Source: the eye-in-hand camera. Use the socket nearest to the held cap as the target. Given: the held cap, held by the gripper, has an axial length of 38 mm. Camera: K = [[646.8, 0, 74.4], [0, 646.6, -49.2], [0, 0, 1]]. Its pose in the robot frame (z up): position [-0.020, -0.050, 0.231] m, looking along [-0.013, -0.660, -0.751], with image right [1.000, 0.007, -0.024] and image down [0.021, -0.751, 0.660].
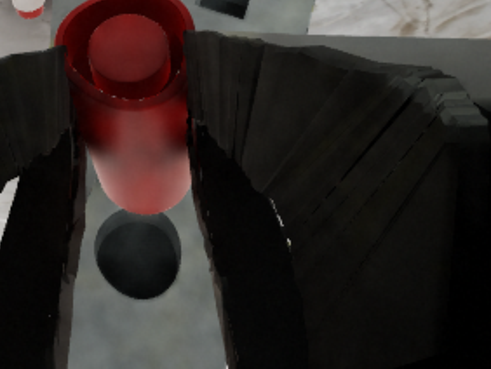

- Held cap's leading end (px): x=145, y=165
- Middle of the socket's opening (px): x=138, y=250
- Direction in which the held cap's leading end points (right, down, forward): [0.14, 0.64, 0.75]
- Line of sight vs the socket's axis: 12°
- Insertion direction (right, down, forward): [0.06, 0.59, 0.80]
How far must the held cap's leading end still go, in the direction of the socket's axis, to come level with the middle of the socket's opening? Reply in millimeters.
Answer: Hard to tell when looking along the axis: roughly 49 to 67 mm. A look from the side would help.
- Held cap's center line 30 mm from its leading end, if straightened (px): x=150, y=88
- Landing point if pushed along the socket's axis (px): x=139, y=251
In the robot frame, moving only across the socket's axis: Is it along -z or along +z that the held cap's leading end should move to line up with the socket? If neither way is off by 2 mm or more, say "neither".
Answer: neither
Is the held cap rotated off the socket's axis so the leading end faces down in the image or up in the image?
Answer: Down
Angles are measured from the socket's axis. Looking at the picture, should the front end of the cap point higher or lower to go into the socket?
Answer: higher
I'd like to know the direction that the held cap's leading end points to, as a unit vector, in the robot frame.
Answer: [0.14, -0.98, -0.15]
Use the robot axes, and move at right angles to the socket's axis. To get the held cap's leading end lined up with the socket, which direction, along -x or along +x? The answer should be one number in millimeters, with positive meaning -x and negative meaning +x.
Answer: 0.1
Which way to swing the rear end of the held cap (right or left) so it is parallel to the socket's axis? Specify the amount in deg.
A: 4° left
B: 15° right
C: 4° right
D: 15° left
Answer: C
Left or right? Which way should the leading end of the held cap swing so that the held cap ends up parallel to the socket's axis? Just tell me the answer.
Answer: Left
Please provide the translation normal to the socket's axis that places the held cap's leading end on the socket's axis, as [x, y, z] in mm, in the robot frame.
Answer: [-0.1, 0.1, -0.4]
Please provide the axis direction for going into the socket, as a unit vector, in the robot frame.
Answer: [0.07, -0.97, -0.22]
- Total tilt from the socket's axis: 6°
